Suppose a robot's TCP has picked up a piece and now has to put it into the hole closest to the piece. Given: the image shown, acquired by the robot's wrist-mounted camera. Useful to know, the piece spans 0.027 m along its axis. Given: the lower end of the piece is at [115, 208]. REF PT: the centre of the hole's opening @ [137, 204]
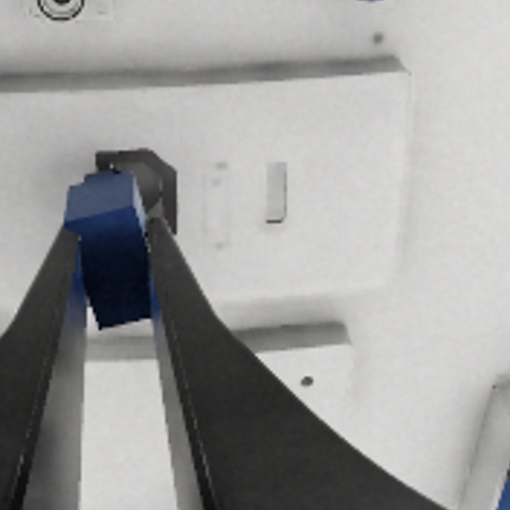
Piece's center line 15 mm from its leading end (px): [116, 240]
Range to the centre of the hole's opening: 16.3 cm
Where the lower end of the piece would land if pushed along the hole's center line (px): [115, 203]
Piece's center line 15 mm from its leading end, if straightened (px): [114, 248]

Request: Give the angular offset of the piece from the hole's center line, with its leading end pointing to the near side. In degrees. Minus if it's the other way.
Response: -7

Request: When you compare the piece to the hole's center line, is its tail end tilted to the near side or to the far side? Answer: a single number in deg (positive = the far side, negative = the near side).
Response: -7

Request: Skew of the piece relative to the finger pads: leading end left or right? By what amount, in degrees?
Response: 0°

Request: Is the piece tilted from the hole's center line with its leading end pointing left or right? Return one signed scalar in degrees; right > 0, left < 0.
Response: -1
